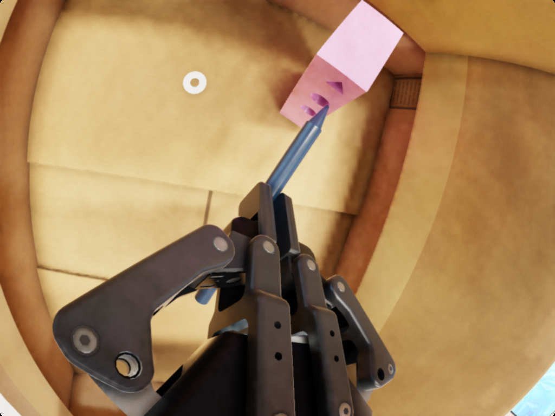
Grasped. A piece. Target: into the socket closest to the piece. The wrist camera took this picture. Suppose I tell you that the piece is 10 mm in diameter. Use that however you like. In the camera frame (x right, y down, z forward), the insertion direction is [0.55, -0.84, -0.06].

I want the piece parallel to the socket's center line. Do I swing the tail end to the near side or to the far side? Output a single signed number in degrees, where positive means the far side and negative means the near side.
-6

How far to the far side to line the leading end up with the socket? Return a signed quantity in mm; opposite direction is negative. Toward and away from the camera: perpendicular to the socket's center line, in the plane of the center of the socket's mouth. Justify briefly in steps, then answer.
Leading end at (328, 105), socket at (320, 100)
Gap along the axis ≈ 2.4 mm
Pushed straight in, it lands at (330, 102)
Its miss has a component of 4.3 px to the near side
Scale that way ≈ 0.71 px/mm
Offset = 4.3 / 0.71 = 6.1 mm
Answer: 6.1

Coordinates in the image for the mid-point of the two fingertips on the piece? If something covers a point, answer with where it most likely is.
(265, 200)

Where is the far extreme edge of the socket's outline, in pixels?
(318, 104)

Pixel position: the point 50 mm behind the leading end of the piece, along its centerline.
(277, 181)

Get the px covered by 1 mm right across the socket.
1.8

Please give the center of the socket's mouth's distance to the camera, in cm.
14.0 cm

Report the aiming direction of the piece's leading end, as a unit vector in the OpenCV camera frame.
[0.55, -0.82, -0.17]

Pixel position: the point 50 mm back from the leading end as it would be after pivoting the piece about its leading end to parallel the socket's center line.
(277, 181)

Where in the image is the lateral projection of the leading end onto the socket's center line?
(318, 103)
